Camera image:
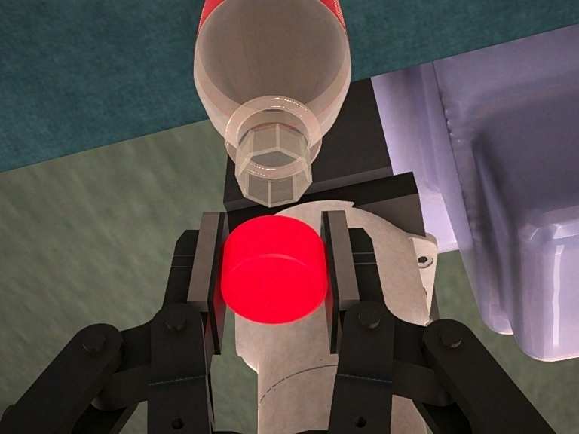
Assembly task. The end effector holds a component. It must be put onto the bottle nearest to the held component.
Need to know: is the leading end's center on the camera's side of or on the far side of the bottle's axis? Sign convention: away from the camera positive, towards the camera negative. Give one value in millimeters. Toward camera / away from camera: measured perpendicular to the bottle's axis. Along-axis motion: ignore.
+9.3

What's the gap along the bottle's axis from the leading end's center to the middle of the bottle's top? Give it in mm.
22.4 mm

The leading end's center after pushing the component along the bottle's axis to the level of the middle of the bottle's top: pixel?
(274, 201)

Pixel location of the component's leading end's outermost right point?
(323, 250)

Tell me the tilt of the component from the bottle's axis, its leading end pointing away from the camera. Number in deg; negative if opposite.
0

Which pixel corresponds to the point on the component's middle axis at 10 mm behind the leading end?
(274, 275)

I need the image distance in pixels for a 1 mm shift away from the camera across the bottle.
2.5

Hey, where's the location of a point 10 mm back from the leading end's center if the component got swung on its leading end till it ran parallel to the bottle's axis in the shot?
(274, 275)

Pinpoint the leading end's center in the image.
(274, 250)

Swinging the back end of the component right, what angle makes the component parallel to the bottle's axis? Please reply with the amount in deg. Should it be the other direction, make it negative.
0

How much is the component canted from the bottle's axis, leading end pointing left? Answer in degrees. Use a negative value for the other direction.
0

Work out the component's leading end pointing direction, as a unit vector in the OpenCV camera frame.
[-0.02, -0.66, 0.75]

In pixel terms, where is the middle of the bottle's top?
(273, 178)

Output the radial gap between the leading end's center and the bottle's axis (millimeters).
9.3
